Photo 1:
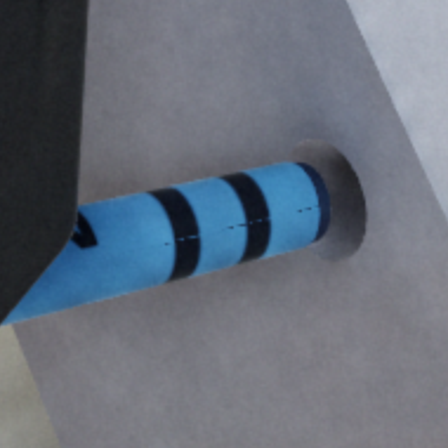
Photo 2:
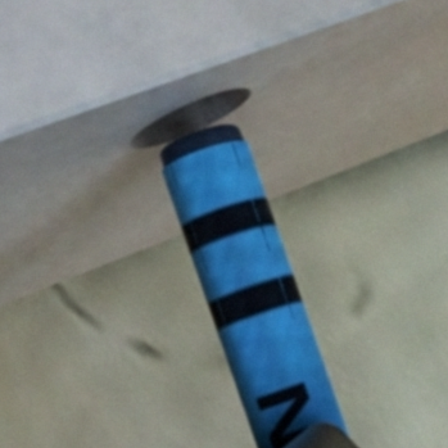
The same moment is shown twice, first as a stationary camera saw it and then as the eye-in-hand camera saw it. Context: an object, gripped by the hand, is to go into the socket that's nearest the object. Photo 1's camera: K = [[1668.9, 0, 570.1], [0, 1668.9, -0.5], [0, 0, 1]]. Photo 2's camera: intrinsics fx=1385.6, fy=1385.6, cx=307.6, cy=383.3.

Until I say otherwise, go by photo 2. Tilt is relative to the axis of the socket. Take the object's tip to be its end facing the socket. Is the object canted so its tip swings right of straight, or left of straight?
Right

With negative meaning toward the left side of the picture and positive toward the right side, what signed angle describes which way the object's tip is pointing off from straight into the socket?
+5°
